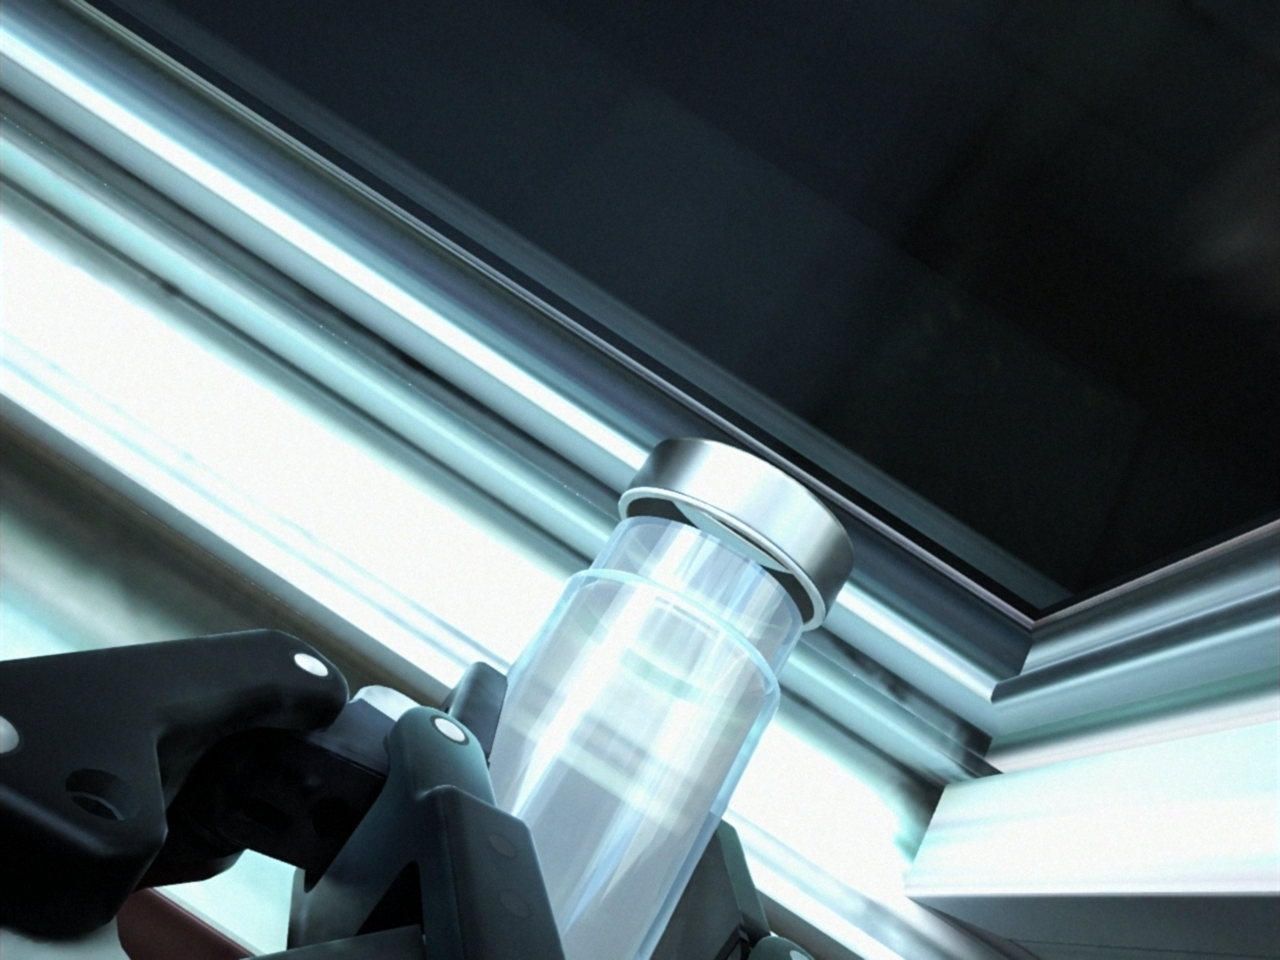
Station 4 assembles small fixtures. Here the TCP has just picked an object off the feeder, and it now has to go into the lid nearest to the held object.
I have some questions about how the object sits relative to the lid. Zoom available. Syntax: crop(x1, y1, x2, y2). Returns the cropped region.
crop(380, 410, 930, 960)
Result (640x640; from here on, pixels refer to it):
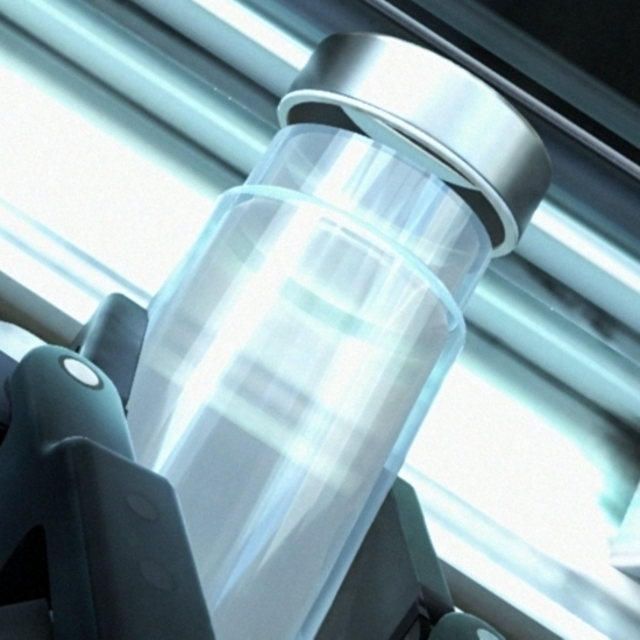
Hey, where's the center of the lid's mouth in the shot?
x=393, y=178
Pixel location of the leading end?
x=379, y=201
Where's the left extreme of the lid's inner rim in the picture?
x=286, y=113
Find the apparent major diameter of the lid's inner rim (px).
252 px
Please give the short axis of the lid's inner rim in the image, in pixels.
85 px
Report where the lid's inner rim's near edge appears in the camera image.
x=417, y=138
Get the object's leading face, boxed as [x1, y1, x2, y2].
[272, 122, 492, 273]
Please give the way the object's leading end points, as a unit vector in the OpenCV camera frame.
[0.48, -0.76, 0.44]
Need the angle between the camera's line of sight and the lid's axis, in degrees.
70.3°
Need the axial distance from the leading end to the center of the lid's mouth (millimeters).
6.2 mm
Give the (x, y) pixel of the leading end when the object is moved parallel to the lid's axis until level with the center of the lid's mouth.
x=398, y=169
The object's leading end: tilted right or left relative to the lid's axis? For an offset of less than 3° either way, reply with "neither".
neither
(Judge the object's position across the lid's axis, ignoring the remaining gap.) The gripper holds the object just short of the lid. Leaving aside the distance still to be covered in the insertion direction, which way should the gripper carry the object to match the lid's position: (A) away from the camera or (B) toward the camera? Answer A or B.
A
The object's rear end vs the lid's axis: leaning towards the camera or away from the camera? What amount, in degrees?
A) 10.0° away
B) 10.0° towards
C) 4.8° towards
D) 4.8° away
C
